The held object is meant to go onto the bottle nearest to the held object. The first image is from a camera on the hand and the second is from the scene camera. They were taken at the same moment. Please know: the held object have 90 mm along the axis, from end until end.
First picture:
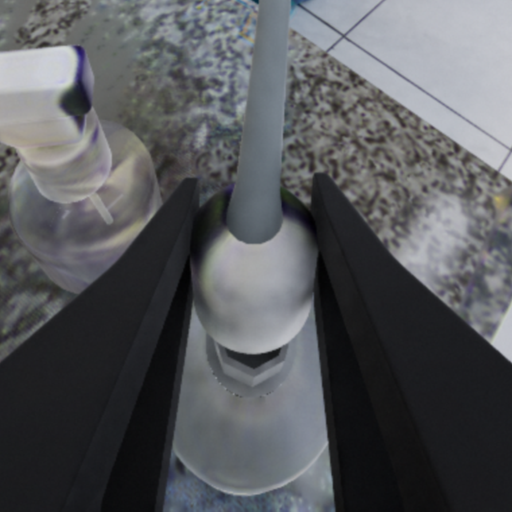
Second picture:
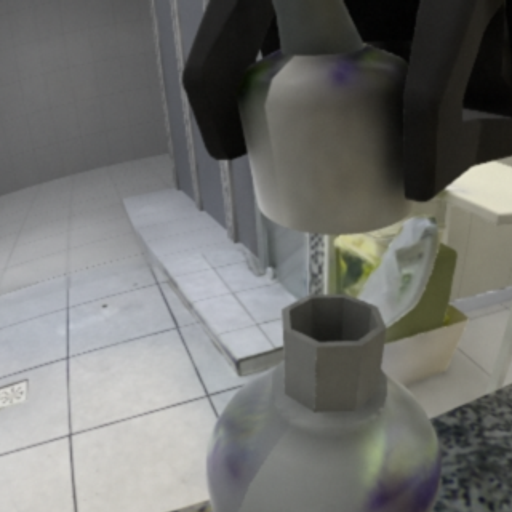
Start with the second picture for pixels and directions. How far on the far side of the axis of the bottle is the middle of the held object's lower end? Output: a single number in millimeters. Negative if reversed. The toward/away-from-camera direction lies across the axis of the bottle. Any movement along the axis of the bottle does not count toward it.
-2
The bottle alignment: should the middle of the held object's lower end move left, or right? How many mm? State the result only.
0 mm
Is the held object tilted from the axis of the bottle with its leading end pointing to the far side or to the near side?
Far side
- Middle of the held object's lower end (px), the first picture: (252, 287)
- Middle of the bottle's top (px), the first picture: (252, 325)
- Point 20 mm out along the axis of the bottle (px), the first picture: (255, 302)
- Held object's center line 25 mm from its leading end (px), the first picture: (254, 211)
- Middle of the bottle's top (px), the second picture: (333, 317)
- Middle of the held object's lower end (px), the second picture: (336, 191)
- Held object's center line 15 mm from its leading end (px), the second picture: (329, 100)
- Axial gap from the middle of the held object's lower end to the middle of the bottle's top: 24 mm
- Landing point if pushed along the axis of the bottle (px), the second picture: (333, 322)
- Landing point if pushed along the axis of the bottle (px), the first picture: (250, 317)
